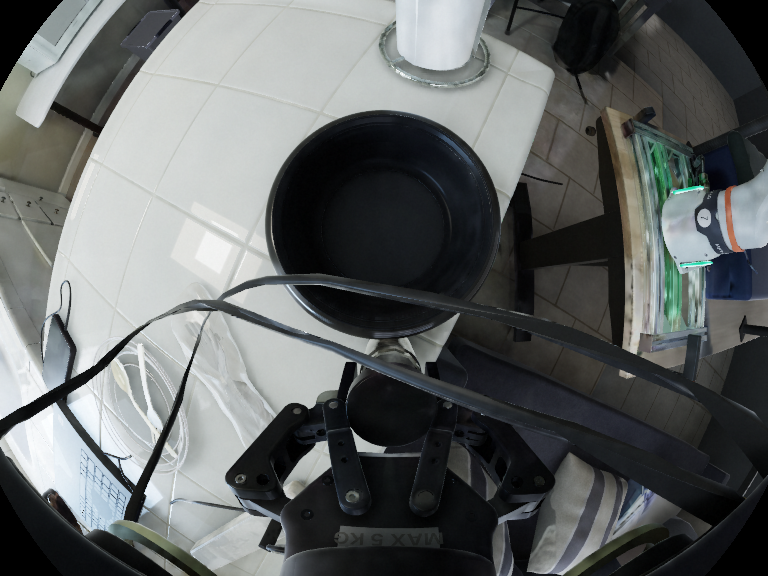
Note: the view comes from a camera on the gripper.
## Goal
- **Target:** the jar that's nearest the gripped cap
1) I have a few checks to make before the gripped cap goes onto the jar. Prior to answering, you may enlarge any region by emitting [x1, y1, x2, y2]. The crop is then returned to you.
[320, 330, 460, 470]
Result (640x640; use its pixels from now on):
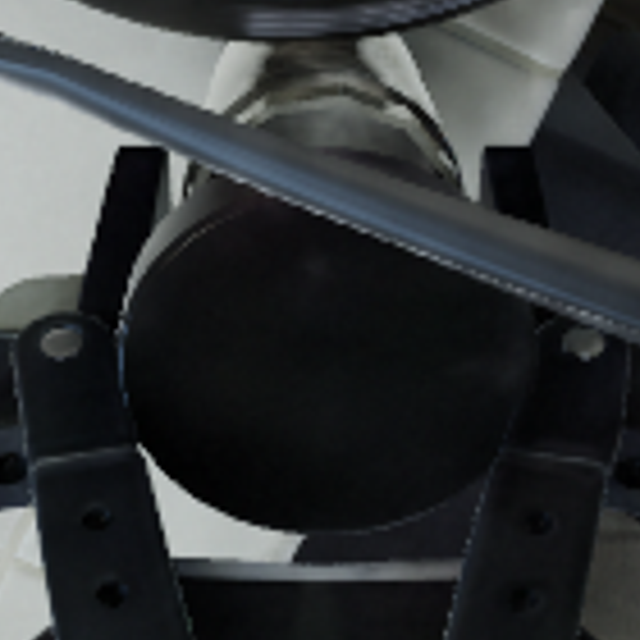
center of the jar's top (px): (324, 233)
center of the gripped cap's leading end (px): (325, 327)
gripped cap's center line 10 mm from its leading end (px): (327, 374)
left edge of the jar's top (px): (181, 238)
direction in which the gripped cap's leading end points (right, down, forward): [0.00, -0.14, 0.99]
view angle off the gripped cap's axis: 30.3°
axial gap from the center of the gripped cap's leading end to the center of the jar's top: 33.3 mm
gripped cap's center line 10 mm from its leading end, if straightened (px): (327, 363)
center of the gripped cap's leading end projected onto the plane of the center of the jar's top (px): (321, 234)
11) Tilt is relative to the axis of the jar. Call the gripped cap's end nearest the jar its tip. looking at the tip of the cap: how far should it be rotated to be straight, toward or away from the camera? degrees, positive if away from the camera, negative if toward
+7.7°
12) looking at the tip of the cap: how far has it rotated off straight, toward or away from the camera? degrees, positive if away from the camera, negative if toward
-7.7°
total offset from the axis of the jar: 0.4 mm
